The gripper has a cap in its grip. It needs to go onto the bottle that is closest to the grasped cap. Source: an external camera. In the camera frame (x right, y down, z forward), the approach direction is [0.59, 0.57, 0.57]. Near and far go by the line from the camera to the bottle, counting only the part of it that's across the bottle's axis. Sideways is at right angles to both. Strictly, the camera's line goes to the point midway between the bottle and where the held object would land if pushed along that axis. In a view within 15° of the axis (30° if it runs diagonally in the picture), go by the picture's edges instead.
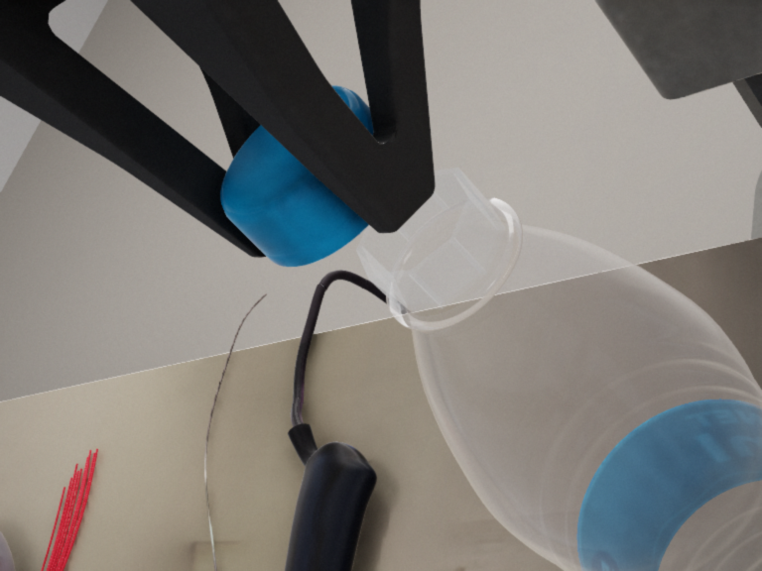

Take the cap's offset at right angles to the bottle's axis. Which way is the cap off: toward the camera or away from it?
Away from the camera, 6.7 mm.

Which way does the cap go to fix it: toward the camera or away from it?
Toward the camera, 6.7 mm.

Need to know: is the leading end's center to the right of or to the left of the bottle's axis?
Left

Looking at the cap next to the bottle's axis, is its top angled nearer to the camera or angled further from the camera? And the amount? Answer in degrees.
Further, 1 degree

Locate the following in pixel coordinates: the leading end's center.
(333, 198)

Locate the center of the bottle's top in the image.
(413, 222)

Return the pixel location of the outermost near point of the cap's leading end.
(364, 231)

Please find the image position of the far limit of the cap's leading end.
(305, 169)

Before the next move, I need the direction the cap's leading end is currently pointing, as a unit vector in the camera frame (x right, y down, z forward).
[0.58, 0.59, 0.55]

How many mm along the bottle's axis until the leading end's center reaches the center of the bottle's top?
12.1 mm

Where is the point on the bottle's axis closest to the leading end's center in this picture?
(374, 182)

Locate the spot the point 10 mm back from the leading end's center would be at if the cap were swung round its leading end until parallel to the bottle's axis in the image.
(299, 164)
